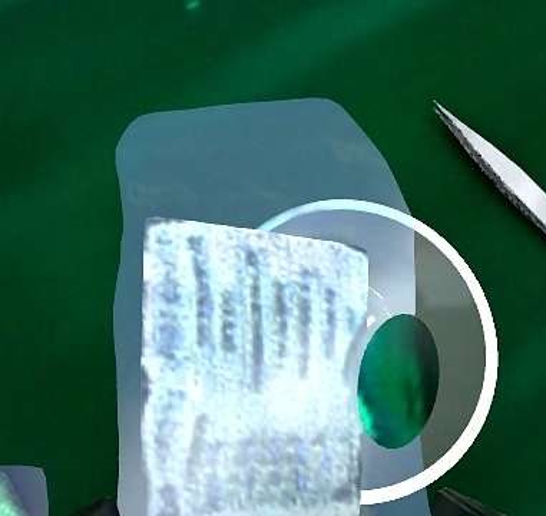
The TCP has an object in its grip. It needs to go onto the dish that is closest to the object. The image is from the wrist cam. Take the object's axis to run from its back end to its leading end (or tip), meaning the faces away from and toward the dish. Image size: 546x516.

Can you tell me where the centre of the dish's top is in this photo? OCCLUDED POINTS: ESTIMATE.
[348, 338]
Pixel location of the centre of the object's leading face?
[272, 322]
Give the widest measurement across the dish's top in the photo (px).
312
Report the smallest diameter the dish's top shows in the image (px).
295
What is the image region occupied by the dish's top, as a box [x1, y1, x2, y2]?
[198, 198, 498, 505]
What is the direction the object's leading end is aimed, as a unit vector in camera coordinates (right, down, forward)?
[-0.02, 0.23, 0.97]
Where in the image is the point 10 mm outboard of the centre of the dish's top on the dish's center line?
[356, 336]
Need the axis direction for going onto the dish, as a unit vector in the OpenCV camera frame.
[-0.01, 0.24, 0.97]
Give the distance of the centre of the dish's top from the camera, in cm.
10.5 cm
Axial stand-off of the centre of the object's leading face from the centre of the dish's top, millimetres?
Unclear from nearly end-on: about 0 to 9 mm. A look from the side would help.
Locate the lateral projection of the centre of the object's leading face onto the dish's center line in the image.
[349, 338]
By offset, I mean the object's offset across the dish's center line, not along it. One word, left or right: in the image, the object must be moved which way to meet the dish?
right
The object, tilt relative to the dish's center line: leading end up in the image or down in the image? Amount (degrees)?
1° up
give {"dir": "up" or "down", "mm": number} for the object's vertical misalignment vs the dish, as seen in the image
{"dir": "up", "mm": 3.7}
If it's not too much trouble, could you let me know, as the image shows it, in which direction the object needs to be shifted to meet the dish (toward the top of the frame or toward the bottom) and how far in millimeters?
Toward the bottom of the frame, 3.7 mm
